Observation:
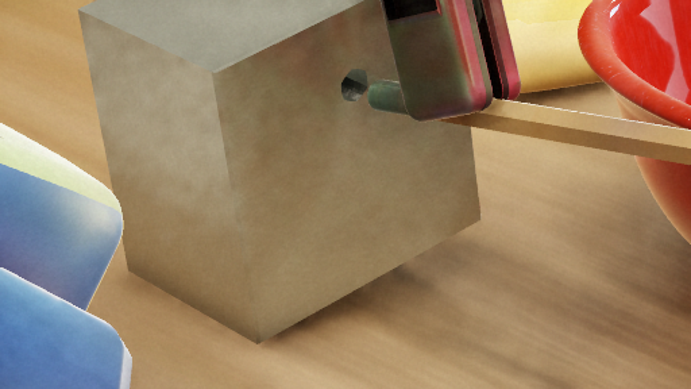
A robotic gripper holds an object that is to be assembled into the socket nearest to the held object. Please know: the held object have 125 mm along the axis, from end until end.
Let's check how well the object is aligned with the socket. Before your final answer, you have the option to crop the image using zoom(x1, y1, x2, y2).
zoom(260, 20, 400, 160)
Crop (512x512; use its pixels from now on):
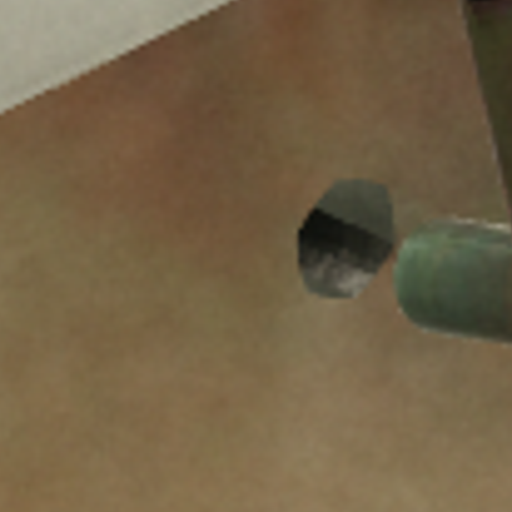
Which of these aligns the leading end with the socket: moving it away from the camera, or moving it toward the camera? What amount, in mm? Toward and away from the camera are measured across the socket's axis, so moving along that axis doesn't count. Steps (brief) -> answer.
Leading end at (430, 273), socket at (346, 239)
Gap along the axis ≈ 11.6 mm
Pushed straight in, it lands at (303, 216)
Its miss has a component of 47.8 px toward the camera
Scale that way ≈ 12.07 px/mm
Offset = 47.8 / 12.07 = 4.0 mm
Answer: 4.0 mm away
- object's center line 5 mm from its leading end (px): (487, 283)
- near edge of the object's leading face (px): (389, 256)
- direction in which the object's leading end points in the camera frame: [-0.65, -0.14, 0.75]
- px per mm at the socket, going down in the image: 16.9
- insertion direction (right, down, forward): [-0.64, -0.31, 0.70]
